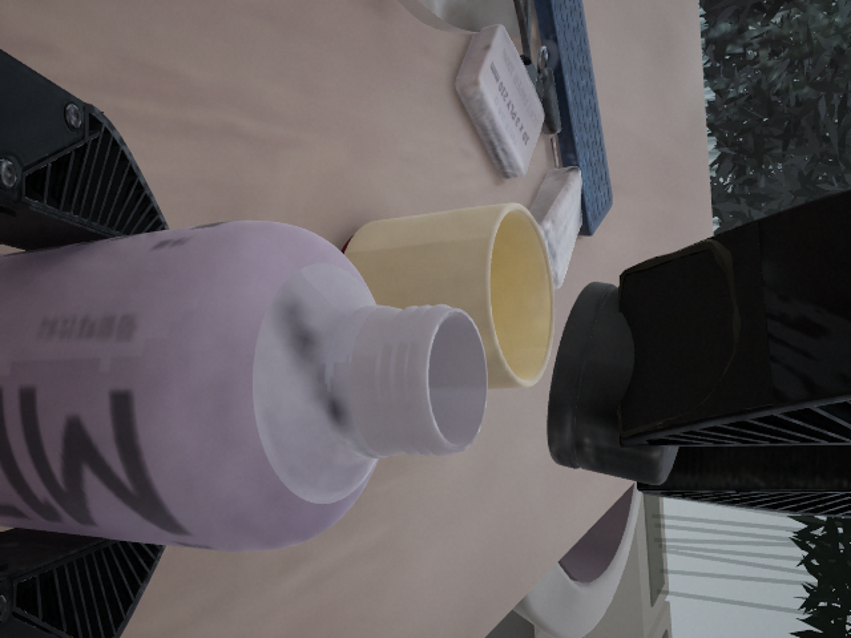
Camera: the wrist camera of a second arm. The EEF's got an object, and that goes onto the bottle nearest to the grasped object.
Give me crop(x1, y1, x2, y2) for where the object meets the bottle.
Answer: crop(350, 170, 670, 490)
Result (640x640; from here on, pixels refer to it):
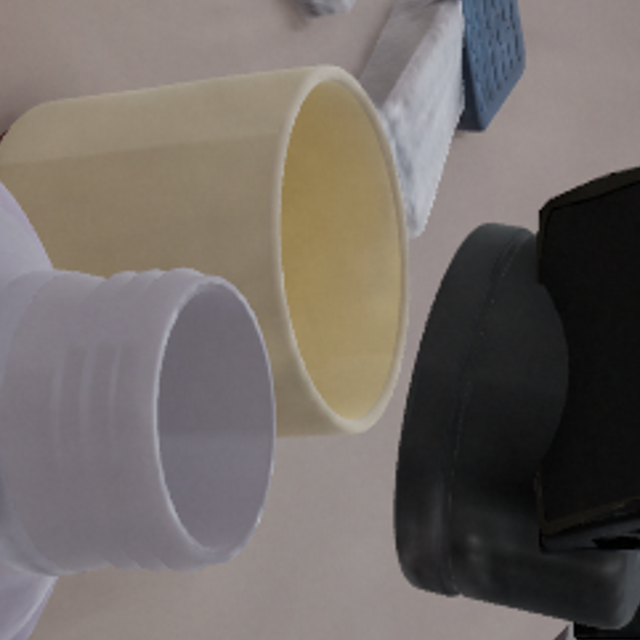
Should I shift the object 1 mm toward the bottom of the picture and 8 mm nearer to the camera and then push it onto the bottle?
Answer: Not yet. Tilt the object's rear end 12.6 degrees toward the top of the picture and 4.1 degrees nearer to the camera, pivoting on its leading end. Then make that move, and guide it straight on.
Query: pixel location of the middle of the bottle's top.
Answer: (218, 418)
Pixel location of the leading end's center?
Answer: (451, 404)
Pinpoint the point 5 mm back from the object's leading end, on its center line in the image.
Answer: (511, 416)
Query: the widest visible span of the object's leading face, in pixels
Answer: 371
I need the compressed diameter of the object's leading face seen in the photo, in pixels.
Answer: 87
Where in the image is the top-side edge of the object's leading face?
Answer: (487, 221)
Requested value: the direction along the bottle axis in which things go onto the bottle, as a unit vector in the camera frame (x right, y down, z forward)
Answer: [-0.88, 0.05, 0.47]
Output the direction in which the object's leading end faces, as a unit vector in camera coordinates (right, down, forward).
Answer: [-0.89, -0.18, 0.42]
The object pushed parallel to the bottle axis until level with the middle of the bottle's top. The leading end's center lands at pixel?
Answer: (259, 407)
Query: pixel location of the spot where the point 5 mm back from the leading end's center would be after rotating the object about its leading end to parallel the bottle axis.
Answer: (511, 403)
